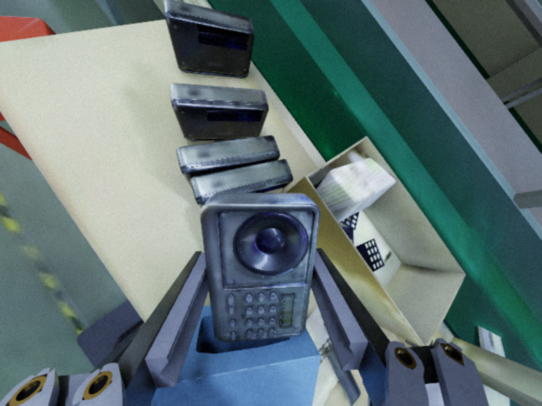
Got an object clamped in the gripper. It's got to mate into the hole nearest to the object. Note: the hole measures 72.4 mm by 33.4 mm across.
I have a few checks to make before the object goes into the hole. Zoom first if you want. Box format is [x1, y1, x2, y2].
[110, 130, 350, 370]
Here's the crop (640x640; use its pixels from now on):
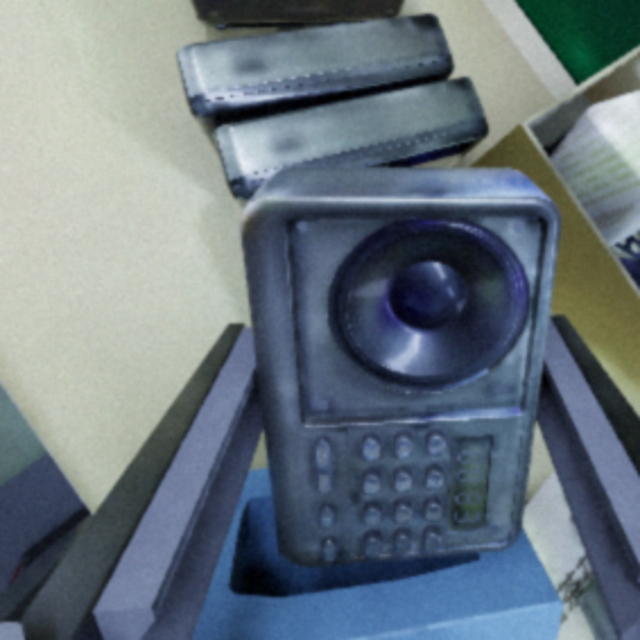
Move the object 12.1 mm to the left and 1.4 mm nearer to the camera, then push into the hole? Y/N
No. Swing the object's tail end 5.9° to the right and 12.0° further from the camera, pivoting on its leading end. Roll it 8.8° anticlockwise, as seen from its tail end. Then make that move, and push it straight in.
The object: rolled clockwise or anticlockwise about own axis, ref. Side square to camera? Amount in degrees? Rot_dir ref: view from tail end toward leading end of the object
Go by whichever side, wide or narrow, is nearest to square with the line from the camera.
2.2° anticlockwise
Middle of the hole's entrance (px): (360, 530)
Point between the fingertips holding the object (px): (401, 327)
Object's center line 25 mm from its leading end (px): (401, 454)
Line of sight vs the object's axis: 35.2°
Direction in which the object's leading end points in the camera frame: [-0.03, 0.95, 0.30]
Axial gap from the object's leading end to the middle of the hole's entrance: 5.8 mm
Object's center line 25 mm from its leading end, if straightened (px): (411, 441)
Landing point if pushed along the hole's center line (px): (398, 531)
